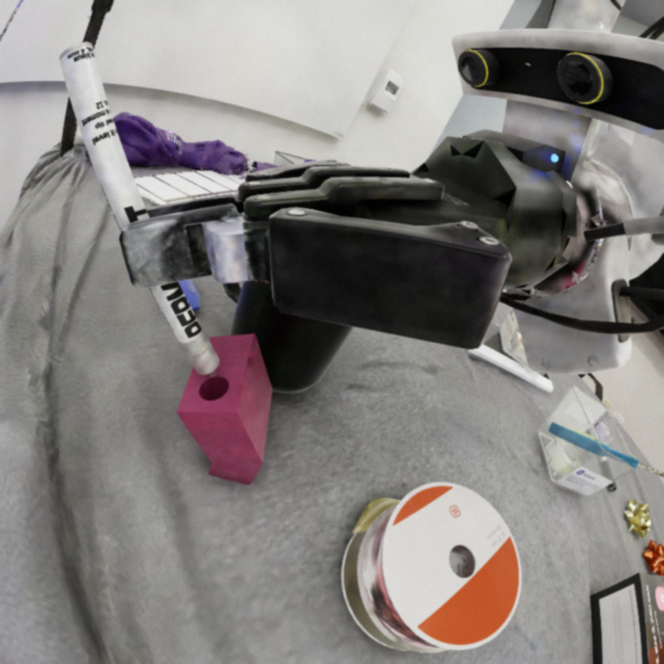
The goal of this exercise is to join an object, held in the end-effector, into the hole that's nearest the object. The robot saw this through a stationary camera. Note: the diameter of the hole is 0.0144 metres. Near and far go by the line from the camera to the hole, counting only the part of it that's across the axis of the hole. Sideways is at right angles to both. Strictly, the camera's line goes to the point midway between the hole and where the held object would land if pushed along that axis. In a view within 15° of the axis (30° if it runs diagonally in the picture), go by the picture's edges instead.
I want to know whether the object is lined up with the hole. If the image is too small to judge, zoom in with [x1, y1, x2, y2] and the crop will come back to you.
[130, 310, 280, 460]
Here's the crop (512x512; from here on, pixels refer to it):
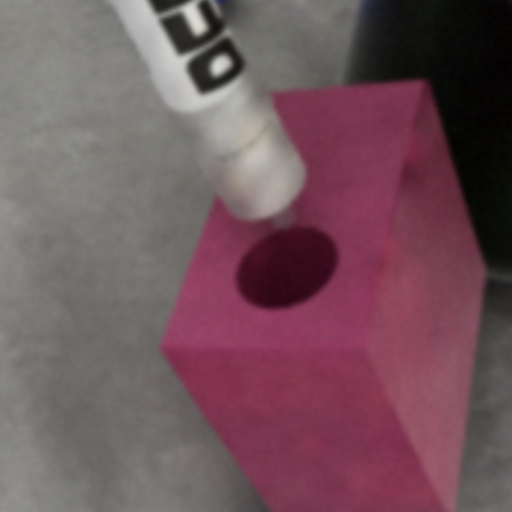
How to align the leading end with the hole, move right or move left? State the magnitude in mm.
2.6 mm left
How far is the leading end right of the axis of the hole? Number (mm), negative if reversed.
2.6
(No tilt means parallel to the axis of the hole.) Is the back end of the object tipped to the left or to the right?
left
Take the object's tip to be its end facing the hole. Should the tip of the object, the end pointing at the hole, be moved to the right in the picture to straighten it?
No
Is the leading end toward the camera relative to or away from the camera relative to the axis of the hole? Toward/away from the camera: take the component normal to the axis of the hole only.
Away
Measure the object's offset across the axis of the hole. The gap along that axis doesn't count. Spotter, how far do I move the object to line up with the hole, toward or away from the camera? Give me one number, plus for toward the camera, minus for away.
+4.6 mm
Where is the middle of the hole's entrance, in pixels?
[286, 266]
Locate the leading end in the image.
[288, 224]
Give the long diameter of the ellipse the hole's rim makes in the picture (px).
108
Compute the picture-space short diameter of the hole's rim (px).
75
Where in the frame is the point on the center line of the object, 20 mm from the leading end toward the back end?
[224, 116]
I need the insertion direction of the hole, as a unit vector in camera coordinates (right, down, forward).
[0.08, 0.78, 0.62]
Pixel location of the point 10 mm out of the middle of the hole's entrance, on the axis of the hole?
[260, 212]
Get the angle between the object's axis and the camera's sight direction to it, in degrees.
49
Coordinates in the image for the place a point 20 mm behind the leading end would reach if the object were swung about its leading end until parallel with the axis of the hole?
[238, 109]
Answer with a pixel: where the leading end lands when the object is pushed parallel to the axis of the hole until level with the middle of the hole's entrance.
[294, 236]
